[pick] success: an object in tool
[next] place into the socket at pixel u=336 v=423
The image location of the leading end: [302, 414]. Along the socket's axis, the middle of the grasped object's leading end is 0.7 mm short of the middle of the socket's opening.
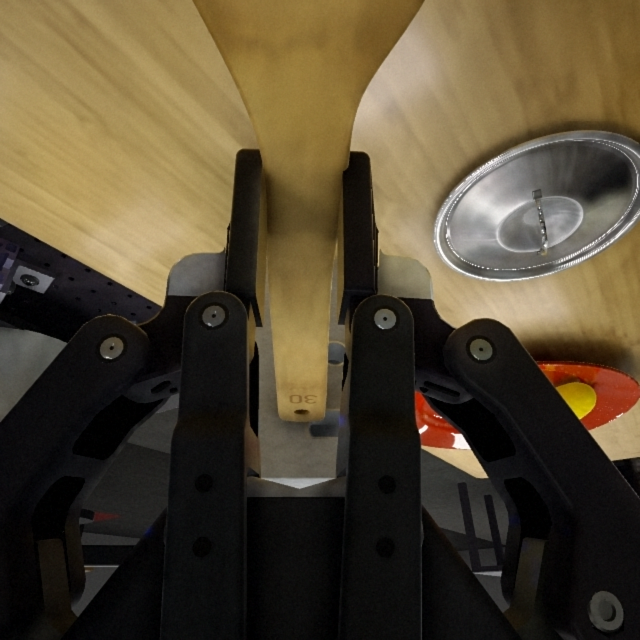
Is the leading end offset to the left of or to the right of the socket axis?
left

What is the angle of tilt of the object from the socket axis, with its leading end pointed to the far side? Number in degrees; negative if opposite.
-1

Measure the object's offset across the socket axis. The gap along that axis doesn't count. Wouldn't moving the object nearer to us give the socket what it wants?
Yes

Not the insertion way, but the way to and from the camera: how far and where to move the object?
3 mm closer to the camera

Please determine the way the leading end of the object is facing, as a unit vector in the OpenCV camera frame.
[-0.03, 0.54, 0.84]

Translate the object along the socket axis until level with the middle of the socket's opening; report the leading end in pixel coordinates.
[302, 415]
